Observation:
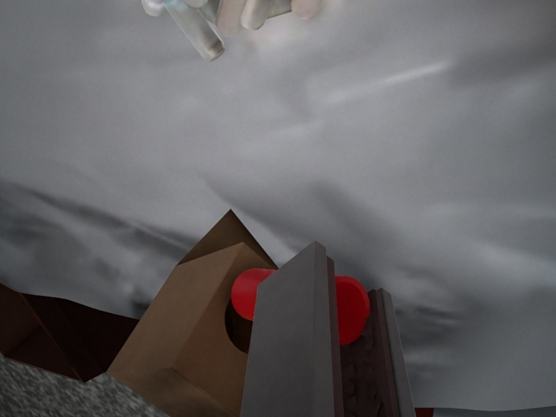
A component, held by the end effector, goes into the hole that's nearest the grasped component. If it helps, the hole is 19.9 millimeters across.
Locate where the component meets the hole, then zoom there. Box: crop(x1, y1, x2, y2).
crop(170, 170, 390, 390)
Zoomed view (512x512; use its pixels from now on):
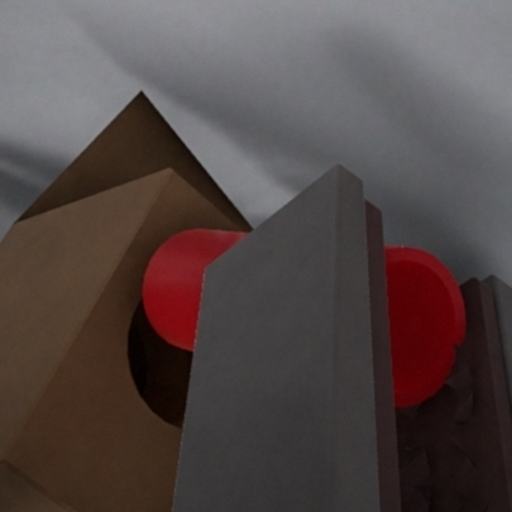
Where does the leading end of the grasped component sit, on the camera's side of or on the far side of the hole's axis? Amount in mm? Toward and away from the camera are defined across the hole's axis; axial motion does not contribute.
camera's side, 1.6 mm
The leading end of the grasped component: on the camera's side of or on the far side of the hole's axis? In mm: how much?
camera's side, 1.6 mm
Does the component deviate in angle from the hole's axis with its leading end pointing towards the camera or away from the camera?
away
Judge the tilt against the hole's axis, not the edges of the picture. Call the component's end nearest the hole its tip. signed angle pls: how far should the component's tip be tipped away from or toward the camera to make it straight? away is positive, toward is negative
-9.1°
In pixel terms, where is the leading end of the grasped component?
[193, 288]
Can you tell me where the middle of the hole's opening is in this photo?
[193, 350]
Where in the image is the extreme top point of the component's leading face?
[187, 228]
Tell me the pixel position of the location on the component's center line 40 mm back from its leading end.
[379, 322]
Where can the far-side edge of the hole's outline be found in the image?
[253, 337]
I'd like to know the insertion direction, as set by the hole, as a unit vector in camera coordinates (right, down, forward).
[-0.60, 0.24, 0.76]
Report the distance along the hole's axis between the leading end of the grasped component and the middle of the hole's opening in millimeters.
4.6 mm
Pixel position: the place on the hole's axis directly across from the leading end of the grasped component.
[214, 346]
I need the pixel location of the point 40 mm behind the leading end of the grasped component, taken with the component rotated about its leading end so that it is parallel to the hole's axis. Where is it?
[415, 237]
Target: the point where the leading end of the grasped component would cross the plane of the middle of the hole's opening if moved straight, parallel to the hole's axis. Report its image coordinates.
[172, 292]
